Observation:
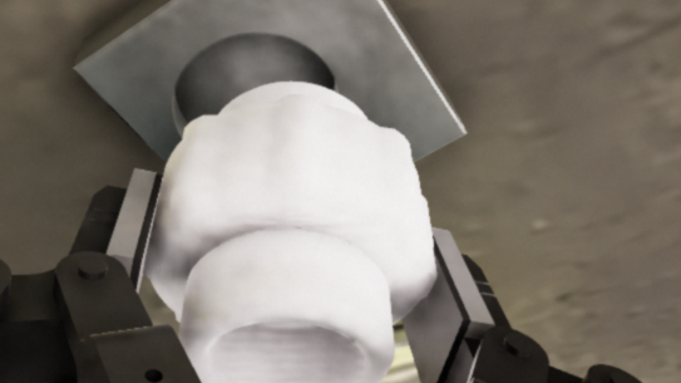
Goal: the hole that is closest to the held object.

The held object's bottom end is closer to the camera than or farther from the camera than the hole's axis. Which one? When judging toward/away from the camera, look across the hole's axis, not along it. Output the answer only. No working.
farther
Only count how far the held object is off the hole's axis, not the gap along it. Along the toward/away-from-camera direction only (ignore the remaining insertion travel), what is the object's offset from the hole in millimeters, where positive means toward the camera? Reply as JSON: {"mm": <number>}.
{"mm": -5.5}
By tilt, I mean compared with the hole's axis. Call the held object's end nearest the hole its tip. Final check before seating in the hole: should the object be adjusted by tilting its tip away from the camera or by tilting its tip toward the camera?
It should be adjusted by tilting its tip 8° away from the camera.
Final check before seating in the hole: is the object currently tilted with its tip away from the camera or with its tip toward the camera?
It is tilted with its tip 8° toward the camera.
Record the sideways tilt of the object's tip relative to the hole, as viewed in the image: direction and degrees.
Right, 6°
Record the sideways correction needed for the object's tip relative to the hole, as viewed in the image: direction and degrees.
Left, 6°
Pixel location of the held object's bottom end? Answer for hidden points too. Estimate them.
[292, 139]
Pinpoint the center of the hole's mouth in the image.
[256, 108]
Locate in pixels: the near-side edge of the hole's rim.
[247, 32]
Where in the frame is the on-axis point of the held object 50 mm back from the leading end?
[287, 301]
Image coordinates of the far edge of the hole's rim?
[263, 174]
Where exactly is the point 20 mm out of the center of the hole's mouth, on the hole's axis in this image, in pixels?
[258, 151]
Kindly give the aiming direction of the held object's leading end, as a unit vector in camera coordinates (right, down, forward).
[0.04, -0.67, 0.74]
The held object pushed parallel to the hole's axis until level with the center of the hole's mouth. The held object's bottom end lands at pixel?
[289, 122]
